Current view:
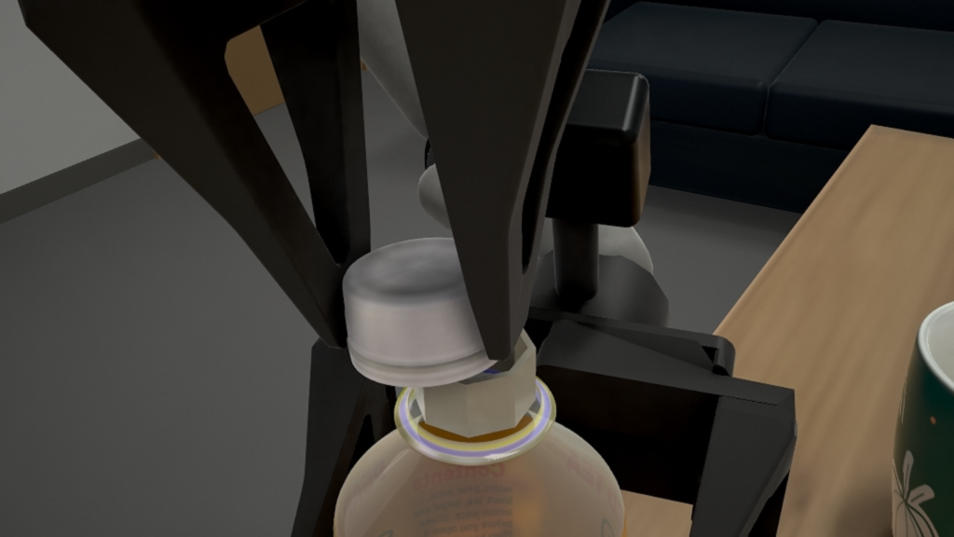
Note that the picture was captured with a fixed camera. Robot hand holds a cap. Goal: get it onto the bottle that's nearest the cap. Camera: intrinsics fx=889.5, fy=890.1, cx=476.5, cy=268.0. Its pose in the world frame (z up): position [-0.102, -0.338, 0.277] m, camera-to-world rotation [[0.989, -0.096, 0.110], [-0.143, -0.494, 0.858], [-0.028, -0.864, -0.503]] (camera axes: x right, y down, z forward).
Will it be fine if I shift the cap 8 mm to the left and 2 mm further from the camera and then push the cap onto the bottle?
No. That move goes the wrong way. Swing the cap's tail end 3 deg to the right and 6 deg nearer to the camera, pivoting on its lower end. Move the cap 8 mm to the right and 2 mm further from the camera. Then slide it straight on.
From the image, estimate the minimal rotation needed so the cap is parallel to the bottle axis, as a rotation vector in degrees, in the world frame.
[6, 3, 0]
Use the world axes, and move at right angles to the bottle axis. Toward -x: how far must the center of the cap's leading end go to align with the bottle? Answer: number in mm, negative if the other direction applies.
-8
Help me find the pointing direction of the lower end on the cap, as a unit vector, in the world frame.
[0.05, -0.10, -0.99]
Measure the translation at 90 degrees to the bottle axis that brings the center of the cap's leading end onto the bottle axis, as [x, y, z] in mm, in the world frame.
[8.2, 1.7, 0.0]
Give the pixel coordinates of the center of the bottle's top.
[472, 345]
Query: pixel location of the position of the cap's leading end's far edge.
[430, 307]
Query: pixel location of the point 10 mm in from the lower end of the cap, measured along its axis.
[424, 296]
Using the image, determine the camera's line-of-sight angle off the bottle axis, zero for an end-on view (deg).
55
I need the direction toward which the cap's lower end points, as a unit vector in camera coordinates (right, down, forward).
[0.09, 0.90, 0.42]
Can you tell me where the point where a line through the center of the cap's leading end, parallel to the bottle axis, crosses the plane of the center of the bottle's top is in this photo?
[431, 355]
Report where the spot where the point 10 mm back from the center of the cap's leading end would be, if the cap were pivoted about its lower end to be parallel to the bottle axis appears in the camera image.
[427, 298]
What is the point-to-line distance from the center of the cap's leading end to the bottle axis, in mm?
8
